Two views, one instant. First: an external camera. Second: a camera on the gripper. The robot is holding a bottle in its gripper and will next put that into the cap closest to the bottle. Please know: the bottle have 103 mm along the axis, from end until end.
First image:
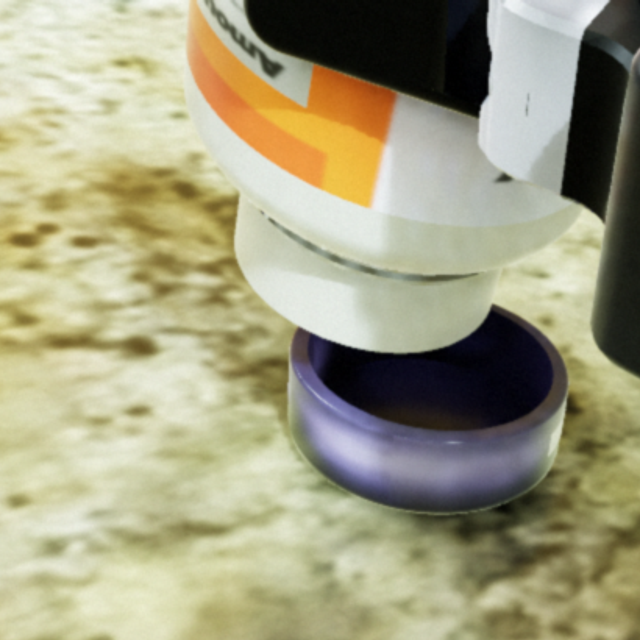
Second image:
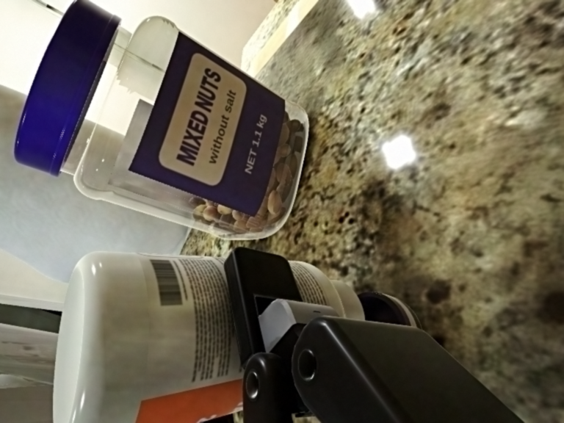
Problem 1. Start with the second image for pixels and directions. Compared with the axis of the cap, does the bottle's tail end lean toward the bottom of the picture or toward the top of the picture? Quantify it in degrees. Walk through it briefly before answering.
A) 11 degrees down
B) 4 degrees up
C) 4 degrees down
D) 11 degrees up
Leading end at [333, 318]
50 mm back along its center line: [241, 328]
If it were straight, that would be at [241, 299]
The difference has a component of 27.9 px toward the bottom of the picture
At about 2.86 px/mm, that's 27.9 / 2.86 = 9.8 mm
Its tail end leans asin(9.8 / 50) = 11° that way, so its leading end points toward the top of the picture
Final answer: A
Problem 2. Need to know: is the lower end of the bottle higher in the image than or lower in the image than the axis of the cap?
Higher
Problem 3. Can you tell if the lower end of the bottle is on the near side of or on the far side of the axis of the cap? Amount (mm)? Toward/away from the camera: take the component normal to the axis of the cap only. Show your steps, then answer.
The second image: leading end at [333, 318], cap at [367, 335]
The first image: leading end at [368, 263], cap at [433, 358]
Let g be the gap along the axis, d the offset away from the second image's camera, and s the offset downward in the second image
s ≈ -4.7 mm
In the second image it looks 15.4 mm out along the axis: 0.61 g + 0.79 d + 0.02 s = 15.4
In the first image it looks 11.7 mm out along the axis: 0.83 g - 0.26 d - 0.49 s = 11.7
Solving: g = 14.1 mm, d = 8.8 mm
Final answer: 8.8 mm to the far side
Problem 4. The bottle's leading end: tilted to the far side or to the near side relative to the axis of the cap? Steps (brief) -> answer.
If it were straight, the bottle would be seen about 44° from end-on
It's seen about 42° from end-on
Its tail end leans 44 - 42 = 2° to the near side, so its leading end points to the far side
Final answer: Far side
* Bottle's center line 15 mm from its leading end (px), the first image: [387, 175]
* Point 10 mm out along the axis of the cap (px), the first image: [439, 299]
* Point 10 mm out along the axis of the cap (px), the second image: [353, 333]
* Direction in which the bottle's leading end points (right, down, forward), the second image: [0.77, 0.13, 0.62]
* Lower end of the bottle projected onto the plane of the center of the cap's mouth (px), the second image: [353, 322]
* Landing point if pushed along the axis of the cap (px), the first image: [363, 348]
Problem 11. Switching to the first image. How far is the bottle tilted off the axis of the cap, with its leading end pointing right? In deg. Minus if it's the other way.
-7
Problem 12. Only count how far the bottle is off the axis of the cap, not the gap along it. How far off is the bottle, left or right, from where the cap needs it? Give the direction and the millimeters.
9.9 mm left
